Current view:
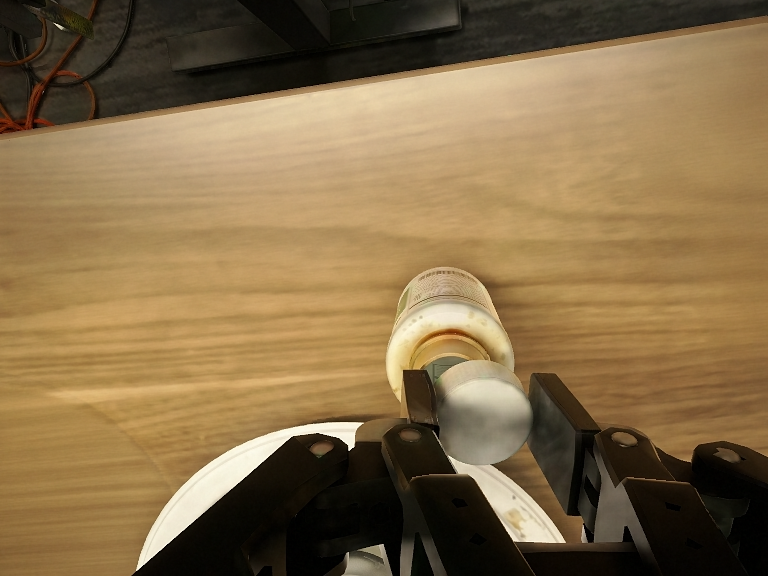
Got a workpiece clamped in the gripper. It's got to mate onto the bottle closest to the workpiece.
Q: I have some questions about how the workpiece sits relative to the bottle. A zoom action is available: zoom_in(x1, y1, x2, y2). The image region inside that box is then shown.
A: zoom_in(410, 260, 610, 460)
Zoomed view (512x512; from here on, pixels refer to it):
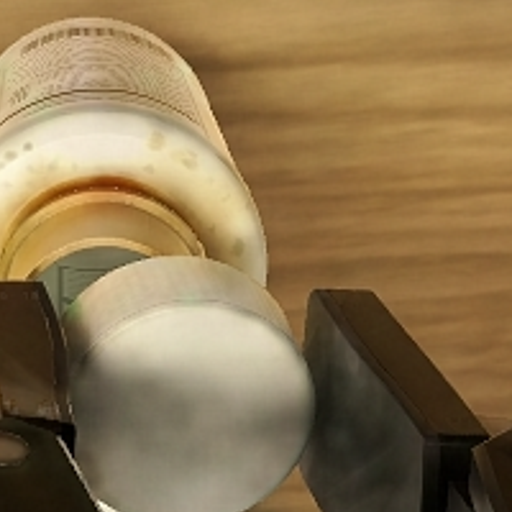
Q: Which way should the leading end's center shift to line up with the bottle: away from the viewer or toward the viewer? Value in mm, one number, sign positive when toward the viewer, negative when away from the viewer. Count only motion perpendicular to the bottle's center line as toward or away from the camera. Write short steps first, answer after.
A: Leading end at (168, 367), bottle at (106, 330)
Gap along the axis ≈ 5.8 mm
Pushed straight on, it lands at (164, 347)
Its miss has a component of 23.5 px away from the viewer
Scale that way ≈ 8.25 px/mm
Offset = 23.5 / 8.25 = 2.8 mm
=> 2.8
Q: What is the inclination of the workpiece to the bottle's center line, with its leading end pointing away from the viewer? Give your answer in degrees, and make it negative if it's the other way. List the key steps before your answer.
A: If it were straight, the workpiece would be seen about 23° from end-on
It's seen about 31° from end-on
Its rear end leans 31 - 23 = 8° away from the viewer, so its leading end points toward the viewer
=> -8
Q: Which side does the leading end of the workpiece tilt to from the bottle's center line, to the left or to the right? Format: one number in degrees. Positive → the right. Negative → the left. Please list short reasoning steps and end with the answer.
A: Leading end at (168, 367)
10 mm back along its center line: (186, 413)
If it were straight, that would be at (175, 404)
The difference has a component of 10.3 px to the right
At about 9.67 px/mm, that's 10.3 / 9.67 = 1.1 mm
Its rear end leans asin(1.1 / 10) = 6° that way, so its leading end points to the left
=> -6
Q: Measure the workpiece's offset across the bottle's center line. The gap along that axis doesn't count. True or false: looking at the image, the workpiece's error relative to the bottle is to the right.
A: True
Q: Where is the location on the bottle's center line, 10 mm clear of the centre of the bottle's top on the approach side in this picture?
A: (109, 363)
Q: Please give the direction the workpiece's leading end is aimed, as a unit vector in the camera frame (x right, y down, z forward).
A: [-0.04, -0.30, 0.95]
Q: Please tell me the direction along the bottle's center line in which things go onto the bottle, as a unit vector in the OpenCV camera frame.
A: [0.08, -0.20, 0.98]
